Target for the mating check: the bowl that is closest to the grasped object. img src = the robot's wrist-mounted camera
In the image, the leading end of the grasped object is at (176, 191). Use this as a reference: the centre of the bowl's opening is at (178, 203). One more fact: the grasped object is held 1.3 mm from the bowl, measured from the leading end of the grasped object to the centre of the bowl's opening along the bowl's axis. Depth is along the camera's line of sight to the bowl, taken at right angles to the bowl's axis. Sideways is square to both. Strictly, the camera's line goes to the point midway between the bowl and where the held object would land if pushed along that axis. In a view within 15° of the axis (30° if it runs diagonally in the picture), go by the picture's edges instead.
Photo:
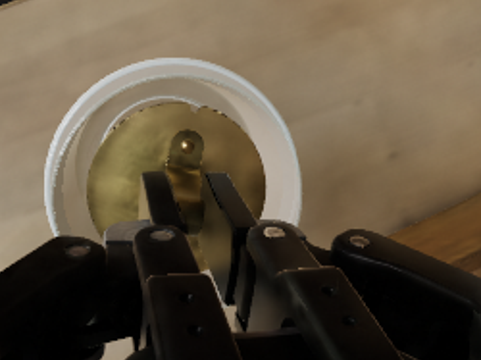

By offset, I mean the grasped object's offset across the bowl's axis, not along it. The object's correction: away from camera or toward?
Away from the camera.
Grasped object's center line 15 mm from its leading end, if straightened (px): (181, 203)
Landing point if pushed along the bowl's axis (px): (176, 190)
